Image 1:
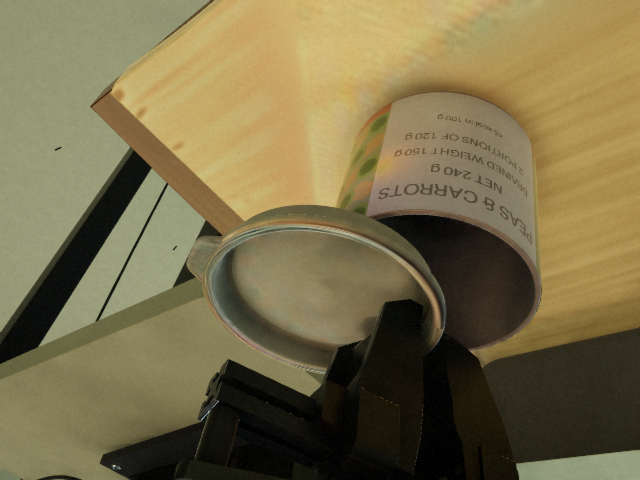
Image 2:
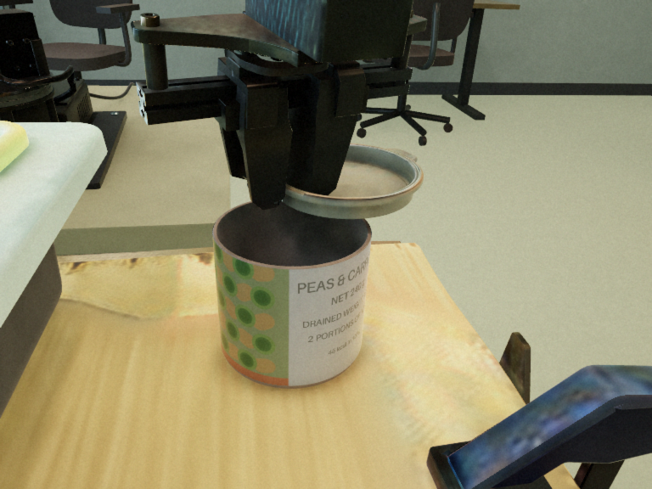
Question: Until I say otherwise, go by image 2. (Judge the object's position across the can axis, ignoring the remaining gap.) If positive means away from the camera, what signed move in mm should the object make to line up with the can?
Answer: -19.5 mm

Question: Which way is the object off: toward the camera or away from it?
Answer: Away from the camera, 19.5 mm.

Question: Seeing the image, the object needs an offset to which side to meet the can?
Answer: The left

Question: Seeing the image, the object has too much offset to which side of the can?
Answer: The right

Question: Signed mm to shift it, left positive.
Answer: 20.3 mm
